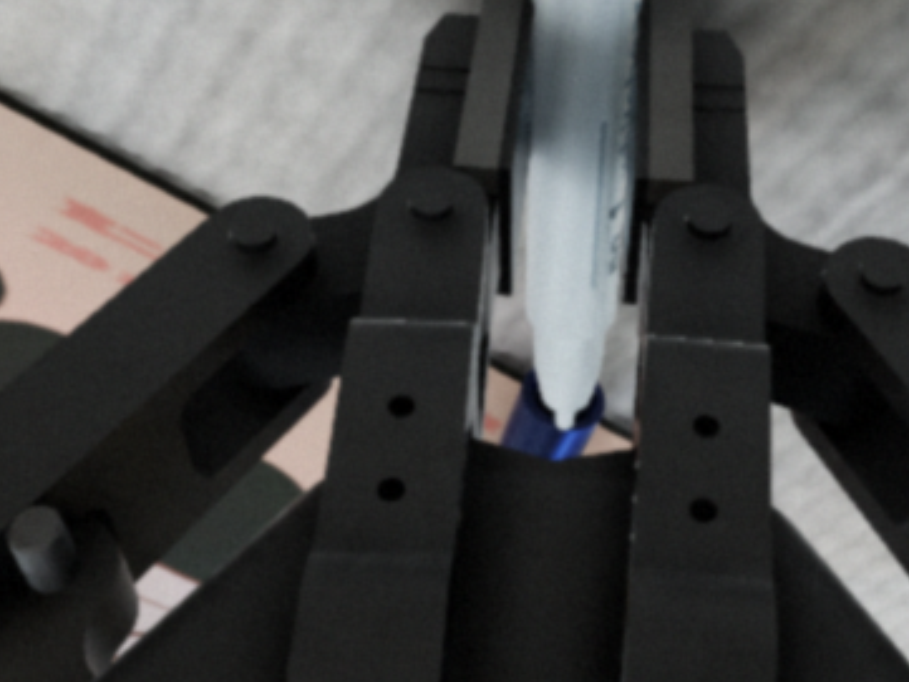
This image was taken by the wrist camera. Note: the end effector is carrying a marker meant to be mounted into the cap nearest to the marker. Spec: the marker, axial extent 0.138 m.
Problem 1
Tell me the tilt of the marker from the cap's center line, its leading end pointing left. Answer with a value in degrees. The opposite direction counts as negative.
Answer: -14
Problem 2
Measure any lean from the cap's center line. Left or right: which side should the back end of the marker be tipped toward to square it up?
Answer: Right
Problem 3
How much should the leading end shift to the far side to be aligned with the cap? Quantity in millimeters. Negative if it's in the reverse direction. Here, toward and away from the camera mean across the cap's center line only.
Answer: 8.1
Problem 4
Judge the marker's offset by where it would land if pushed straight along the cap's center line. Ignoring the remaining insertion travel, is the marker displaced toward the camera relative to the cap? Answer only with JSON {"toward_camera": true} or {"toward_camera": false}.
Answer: {"toward_camera": true}
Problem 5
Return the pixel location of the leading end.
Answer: (564, 422)
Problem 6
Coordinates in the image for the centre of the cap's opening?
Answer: (564, 394)
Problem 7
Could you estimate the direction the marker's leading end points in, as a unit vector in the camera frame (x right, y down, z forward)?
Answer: [-0.04, 0.71, 0.71]
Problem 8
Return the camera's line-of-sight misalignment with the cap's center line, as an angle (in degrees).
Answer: 40
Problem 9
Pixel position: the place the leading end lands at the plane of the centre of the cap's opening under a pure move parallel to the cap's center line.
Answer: (559, 433)
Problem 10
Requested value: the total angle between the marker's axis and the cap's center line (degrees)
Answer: 14
